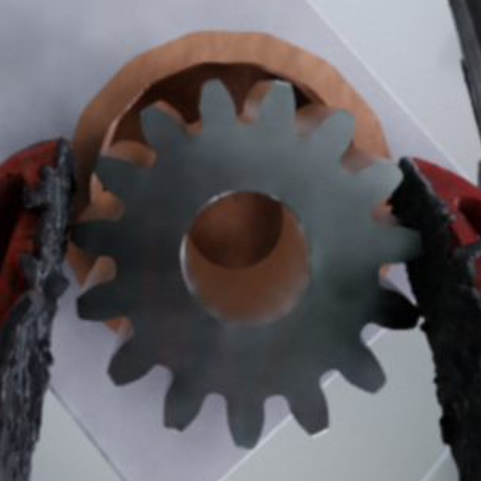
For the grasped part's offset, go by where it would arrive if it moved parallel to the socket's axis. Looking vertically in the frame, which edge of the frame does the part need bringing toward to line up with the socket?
The top edge
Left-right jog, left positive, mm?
0.7 mm
